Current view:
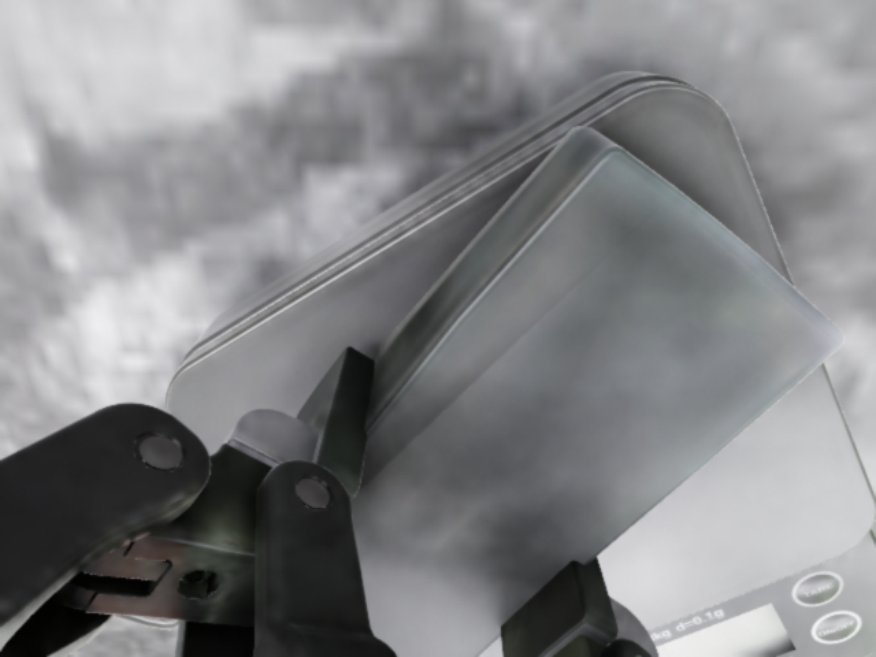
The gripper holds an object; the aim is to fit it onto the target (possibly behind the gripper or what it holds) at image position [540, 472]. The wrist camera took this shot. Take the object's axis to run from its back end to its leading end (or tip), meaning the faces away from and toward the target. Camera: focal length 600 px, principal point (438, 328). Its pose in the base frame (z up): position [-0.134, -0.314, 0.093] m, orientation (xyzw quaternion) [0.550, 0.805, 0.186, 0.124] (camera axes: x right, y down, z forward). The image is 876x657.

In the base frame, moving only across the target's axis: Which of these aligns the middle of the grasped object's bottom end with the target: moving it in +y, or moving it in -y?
+y
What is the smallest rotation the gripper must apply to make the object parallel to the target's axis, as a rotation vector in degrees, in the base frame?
[0, 0, 0]
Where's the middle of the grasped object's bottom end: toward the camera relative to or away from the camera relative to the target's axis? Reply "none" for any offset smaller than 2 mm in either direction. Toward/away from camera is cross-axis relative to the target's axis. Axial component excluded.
toward
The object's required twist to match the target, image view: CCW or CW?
CW
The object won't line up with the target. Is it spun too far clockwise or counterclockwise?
It's spun 21° too far counterclockwise.
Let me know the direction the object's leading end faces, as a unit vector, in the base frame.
[0.01, 0.00, -1.00]
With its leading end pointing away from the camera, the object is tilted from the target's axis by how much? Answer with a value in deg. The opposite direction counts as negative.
0
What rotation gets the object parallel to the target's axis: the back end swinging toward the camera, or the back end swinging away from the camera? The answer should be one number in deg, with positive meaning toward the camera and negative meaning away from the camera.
0
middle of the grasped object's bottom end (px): (452, 423)
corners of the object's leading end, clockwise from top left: (566, 107), (752, 268), (378, 628), (214, 546)
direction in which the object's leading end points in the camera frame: [-0.01, -0.43, 0.90]
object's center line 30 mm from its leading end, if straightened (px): (457, 525)
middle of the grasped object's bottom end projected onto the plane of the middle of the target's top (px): (452, 419)
